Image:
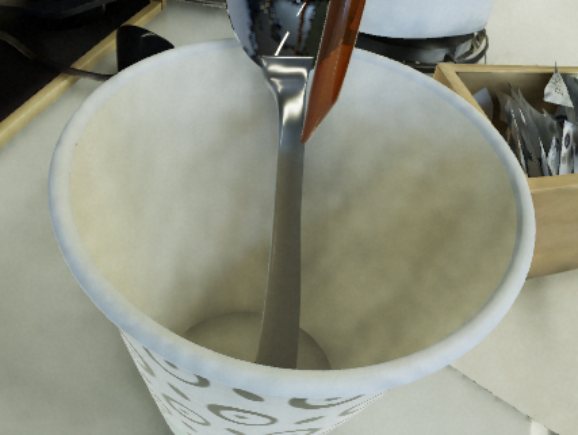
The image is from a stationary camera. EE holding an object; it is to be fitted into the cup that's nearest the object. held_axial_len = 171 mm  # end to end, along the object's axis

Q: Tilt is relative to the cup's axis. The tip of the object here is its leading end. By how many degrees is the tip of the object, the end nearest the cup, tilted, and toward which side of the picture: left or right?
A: 3° to the left
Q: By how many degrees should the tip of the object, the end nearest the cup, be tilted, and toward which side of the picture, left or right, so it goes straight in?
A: 3° to the right
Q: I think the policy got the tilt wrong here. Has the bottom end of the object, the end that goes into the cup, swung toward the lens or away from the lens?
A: away
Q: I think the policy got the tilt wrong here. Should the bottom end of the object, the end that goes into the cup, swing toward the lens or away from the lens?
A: toward
